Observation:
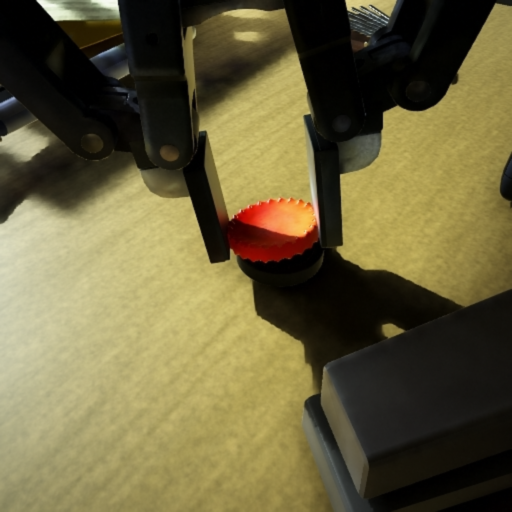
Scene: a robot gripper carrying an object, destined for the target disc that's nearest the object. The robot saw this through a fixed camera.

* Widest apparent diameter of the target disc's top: 89 px
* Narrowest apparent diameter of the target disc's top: 61 px
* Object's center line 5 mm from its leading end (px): (272, 223)
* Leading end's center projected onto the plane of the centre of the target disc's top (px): (274, 248)
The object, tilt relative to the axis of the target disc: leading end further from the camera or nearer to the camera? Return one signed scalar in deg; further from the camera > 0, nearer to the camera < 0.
-10.2
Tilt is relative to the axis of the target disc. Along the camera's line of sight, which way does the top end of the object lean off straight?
Away from the camera
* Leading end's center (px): (274, 236)
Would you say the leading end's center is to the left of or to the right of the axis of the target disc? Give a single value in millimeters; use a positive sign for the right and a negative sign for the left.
-1.7
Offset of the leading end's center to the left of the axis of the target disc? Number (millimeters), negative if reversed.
1.7
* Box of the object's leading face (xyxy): [229, 212, 321, 263]
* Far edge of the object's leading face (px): (276, 212)
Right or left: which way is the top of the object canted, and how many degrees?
Left, 9.6 degrees
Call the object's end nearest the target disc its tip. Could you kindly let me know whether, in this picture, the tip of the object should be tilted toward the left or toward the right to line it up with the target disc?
The tip should be tilted toward the left.
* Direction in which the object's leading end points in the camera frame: [0.17, 0.81, 0.56]
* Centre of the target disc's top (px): (279, 241)
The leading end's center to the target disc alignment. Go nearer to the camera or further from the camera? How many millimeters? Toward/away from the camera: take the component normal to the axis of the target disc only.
Further, 4.0 mm
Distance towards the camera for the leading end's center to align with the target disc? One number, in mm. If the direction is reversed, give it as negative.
-4.0
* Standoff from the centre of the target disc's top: 6.2 mm
